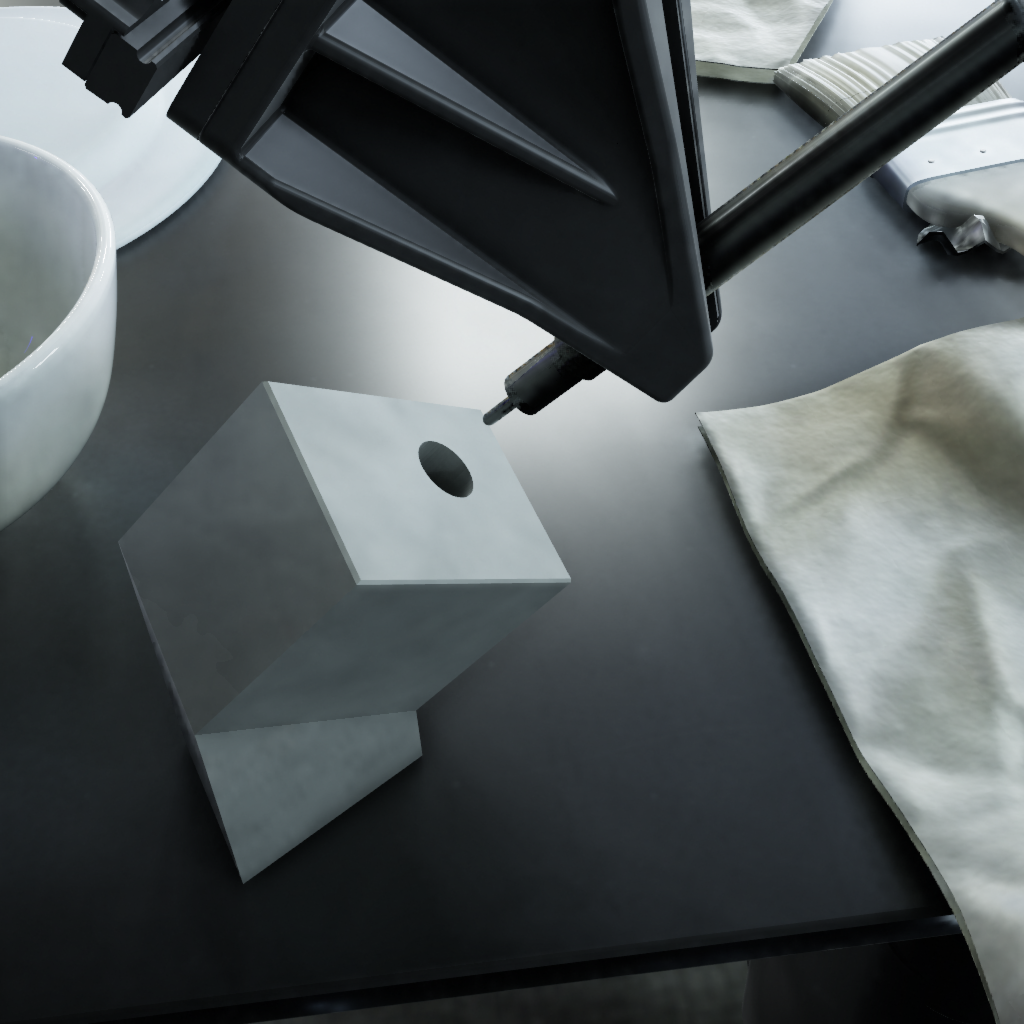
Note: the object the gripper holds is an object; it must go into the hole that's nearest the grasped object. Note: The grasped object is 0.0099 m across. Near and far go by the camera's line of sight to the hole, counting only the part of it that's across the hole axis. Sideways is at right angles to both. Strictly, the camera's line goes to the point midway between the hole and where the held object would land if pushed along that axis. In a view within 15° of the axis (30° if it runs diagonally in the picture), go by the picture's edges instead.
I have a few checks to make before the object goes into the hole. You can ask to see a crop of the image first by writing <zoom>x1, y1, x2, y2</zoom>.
<zoom>360, 260, 650, 550</zoom>
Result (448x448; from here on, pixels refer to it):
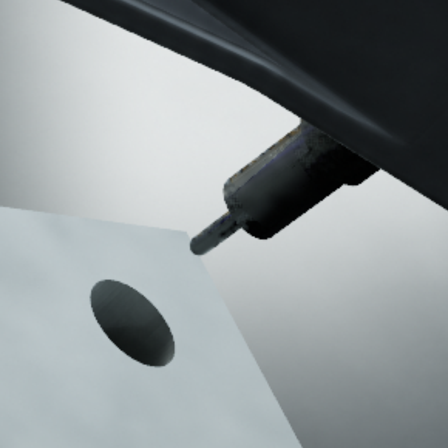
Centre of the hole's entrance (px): [133, 322]
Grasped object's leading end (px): [192, 250]
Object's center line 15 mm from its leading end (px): [286, 180]
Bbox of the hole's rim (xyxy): [90, 279, 175, 366]
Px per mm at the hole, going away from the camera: 4.5
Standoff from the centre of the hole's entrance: 13 mm
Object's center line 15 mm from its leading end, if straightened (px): [281, 166]
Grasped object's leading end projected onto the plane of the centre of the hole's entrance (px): [122, 317]
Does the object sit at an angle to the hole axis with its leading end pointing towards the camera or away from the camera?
Away
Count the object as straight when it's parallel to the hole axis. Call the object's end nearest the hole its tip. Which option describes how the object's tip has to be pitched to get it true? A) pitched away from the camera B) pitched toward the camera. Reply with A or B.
B
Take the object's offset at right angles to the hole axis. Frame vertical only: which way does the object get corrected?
Toward the bottom
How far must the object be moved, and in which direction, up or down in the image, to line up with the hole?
1 mm down
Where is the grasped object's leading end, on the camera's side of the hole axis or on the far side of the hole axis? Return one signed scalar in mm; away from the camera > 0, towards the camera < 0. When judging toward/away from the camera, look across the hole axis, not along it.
-1
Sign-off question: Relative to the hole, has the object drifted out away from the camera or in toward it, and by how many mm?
In toward the camera, 1 mm
